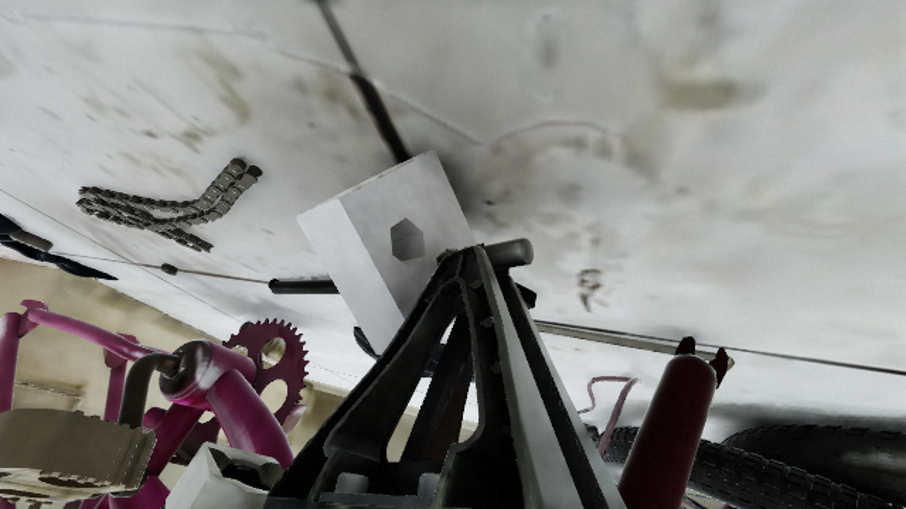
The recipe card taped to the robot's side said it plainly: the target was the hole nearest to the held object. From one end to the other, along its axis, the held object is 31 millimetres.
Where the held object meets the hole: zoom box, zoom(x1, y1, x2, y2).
zoom(330, 150, 550, 370)
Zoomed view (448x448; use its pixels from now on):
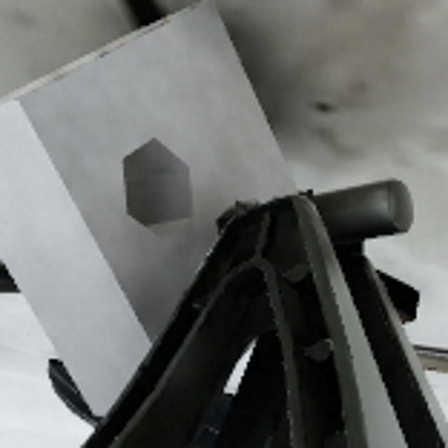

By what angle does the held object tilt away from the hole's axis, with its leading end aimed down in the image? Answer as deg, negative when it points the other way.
1.1
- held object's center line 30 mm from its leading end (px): (394, 206)

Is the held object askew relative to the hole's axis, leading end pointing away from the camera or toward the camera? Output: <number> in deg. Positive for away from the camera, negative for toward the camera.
-5.9

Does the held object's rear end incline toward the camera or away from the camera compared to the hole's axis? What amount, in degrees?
away, 5.9°
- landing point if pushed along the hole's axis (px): (203, 241)
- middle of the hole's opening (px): (159, 189)
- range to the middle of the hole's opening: 13.1 cm
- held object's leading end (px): (232, 237)

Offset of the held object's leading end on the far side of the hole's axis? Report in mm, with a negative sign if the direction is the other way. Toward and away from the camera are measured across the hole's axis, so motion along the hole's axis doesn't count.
8

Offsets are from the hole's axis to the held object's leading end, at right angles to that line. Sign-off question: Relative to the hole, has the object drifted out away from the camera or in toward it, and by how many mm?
Out away from the camera, 8 mm
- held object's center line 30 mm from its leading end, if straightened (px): (385, 212)

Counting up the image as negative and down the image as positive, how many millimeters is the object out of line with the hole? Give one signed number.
+10 mm

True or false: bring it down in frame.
False
